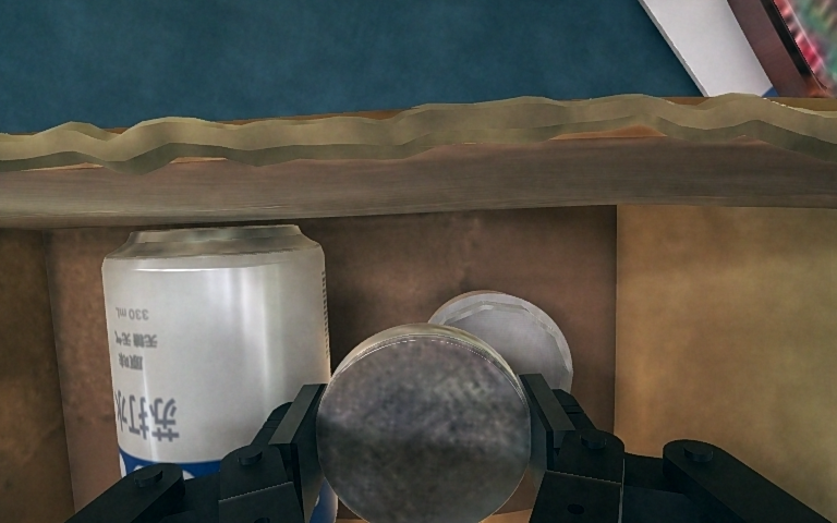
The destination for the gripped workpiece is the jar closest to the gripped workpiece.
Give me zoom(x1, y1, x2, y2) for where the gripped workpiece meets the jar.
zoom(170, 43, 650, 523)
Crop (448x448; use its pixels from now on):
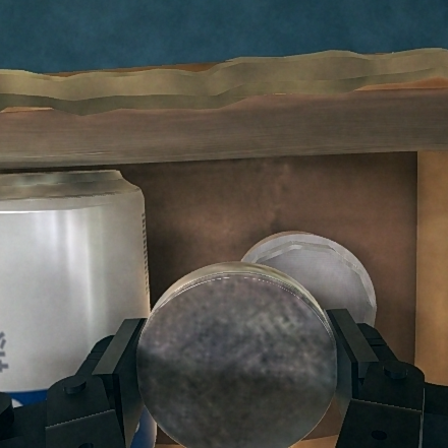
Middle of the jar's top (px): [303, 316]
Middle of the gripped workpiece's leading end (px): [236, 351]
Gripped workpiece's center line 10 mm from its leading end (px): [236, 367]
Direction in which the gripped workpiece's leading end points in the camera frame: [0.01, -0.16, 0.99]
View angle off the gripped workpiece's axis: 26 degrees
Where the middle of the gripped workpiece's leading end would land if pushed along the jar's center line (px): [237, 326]
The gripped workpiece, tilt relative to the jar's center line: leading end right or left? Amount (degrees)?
0 degrees
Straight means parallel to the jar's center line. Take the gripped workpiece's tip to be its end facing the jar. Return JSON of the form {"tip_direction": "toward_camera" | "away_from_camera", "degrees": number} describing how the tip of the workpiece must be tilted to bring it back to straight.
{"tip_direction": "away_from_camera", "degrees": 4}
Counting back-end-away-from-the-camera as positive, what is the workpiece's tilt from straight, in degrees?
4 degrees
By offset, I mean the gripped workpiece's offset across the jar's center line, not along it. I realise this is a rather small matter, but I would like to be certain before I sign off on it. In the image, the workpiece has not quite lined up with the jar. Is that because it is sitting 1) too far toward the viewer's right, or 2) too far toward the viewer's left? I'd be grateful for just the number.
2
